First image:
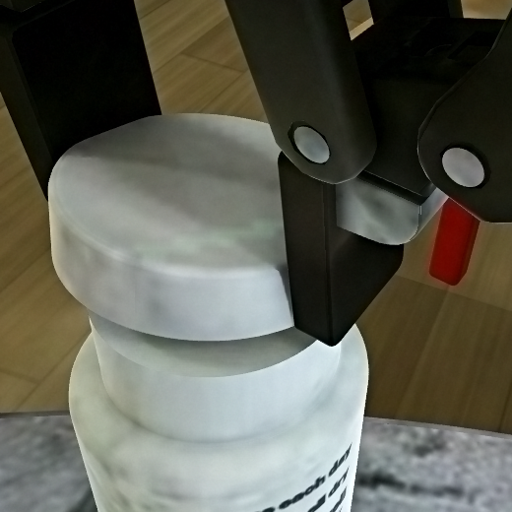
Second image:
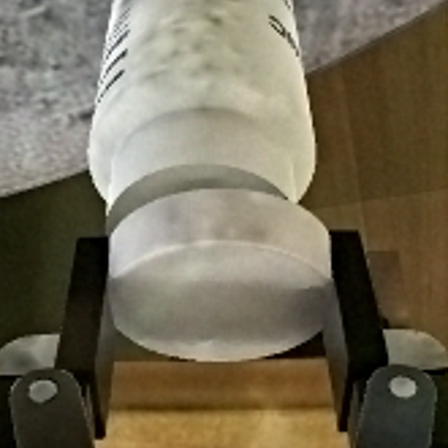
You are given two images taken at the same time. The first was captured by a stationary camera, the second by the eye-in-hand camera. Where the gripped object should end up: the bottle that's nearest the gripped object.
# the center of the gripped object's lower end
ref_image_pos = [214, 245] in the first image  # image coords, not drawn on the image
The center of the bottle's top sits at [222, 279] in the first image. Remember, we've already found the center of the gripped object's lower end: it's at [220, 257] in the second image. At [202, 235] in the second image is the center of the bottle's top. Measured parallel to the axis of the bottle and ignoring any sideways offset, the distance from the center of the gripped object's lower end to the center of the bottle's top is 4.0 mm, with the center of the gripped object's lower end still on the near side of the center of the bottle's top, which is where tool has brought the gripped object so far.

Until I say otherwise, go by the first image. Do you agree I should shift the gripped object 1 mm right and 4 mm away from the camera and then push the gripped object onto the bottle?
Not yet. That move goes the wrong way. Tilt the gripped object's rear end 5.5 deg left and 5.3 deg toward the camera, pivoting on its leading end. Shift the gripped object 1 mm right and 4 mm toward the camera. Then guide it straight on.
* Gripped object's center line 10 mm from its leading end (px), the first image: [218, 196]
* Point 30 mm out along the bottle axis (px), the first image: [215, 131]
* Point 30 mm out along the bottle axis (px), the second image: [202, 353]
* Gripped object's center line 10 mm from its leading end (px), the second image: [220, 298]
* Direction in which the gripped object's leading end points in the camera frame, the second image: [0.02, -0.81, 0.59]
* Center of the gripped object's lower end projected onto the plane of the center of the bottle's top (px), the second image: [219, 243]
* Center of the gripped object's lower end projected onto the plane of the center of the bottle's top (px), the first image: [215, 262]
